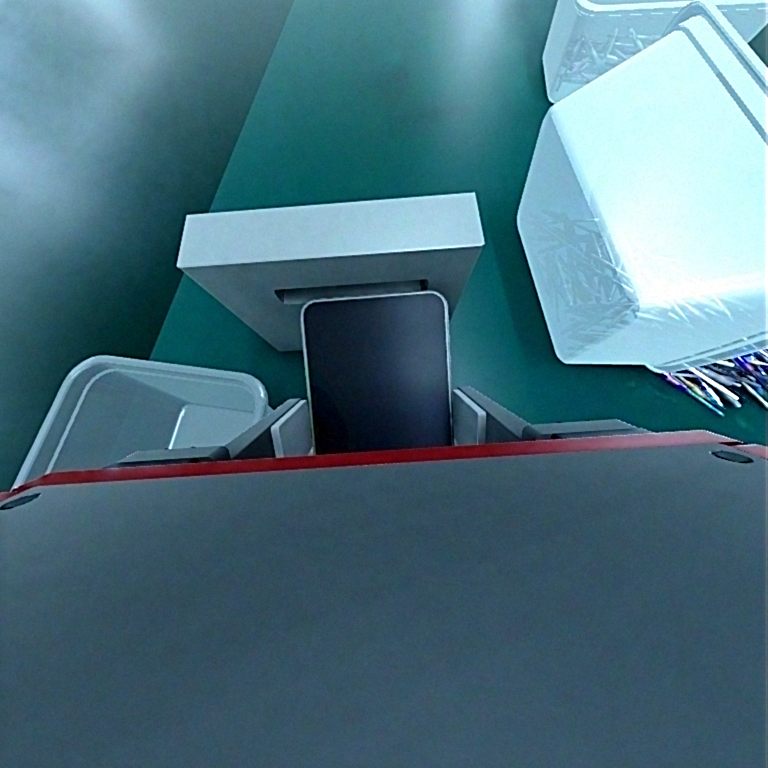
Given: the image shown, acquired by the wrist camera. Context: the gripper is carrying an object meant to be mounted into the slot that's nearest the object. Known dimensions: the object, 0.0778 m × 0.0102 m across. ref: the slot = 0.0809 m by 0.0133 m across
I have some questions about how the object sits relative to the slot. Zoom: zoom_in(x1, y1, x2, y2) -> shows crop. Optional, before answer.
zoom_in(130, 190, 510, 570)
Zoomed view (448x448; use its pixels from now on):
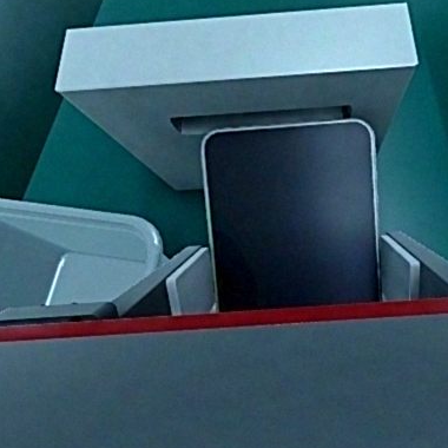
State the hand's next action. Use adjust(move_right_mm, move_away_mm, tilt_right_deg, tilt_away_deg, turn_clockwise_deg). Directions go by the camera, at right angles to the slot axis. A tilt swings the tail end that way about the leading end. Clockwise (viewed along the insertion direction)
adjust(-10.7, 1.3, -3, -19, 0)
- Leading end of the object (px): (285, 124)
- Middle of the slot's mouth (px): (262, 120)
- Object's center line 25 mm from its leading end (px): (289, 180)
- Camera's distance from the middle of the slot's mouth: 14.0 cm
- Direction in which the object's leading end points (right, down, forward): [-0.07, -0.99, -0.07]
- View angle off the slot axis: 54°
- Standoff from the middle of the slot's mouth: 3.0 mm
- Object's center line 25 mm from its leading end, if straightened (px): (288, 175)
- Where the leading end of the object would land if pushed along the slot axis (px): (285, 119)
